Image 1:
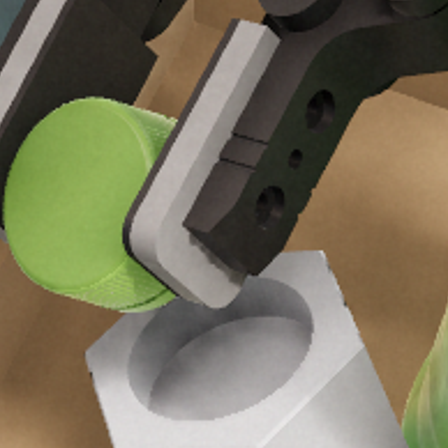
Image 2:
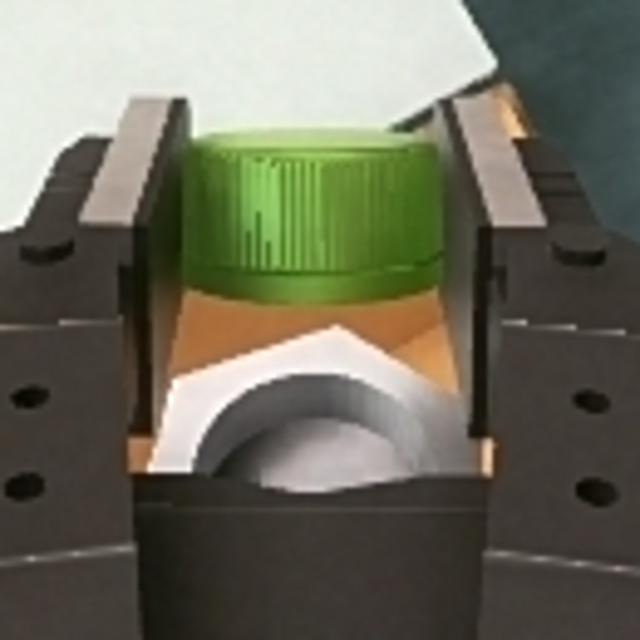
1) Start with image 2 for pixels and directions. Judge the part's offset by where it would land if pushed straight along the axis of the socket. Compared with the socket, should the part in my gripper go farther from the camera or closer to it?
It should go closer to the camera.
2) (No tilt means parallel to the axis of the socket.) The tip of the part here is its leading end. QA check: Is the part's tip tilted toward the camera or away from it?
The tip is tilted 35.0° toward the camera.
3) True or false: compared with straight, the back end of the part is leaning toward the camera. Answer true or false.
false
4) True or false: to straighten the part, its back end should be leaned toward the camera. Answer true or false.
true
